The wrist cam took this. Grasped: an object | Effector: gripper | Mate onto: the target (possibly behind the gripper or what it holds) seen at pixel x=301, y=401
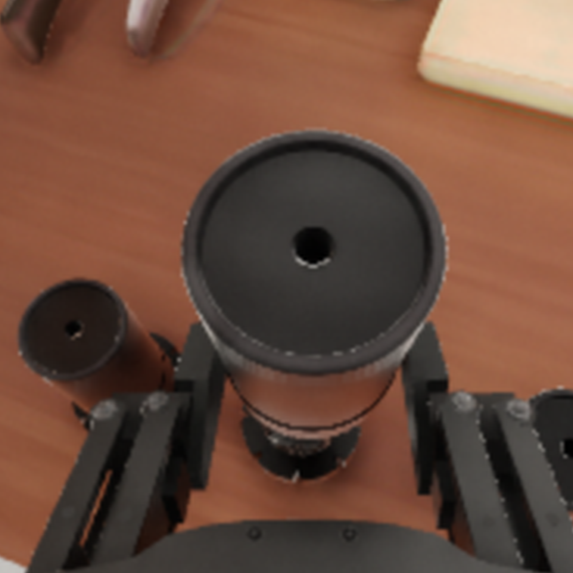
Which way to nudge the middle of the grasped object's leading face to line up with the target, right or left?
left

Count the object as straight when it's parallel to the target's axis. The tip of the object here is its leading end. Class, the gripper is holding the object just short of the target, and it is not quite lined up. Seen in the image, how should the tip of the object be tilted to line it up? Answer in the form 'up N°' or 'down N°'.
down 5°

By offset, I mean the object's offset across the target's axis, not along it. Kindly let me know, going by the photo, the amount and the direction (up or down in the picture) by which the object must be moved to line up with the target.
Up, 10.7 mm

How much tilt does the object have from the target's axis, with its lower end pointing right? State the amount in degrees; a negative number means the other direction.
0

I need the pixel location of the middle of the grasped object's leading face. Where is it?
[310, 357]

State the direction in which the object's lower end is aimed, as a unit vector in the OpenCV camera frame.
[0.02, 0.33, 0.94]

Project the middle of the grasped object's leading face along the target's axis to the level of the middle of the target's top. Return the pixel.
[309, 427]
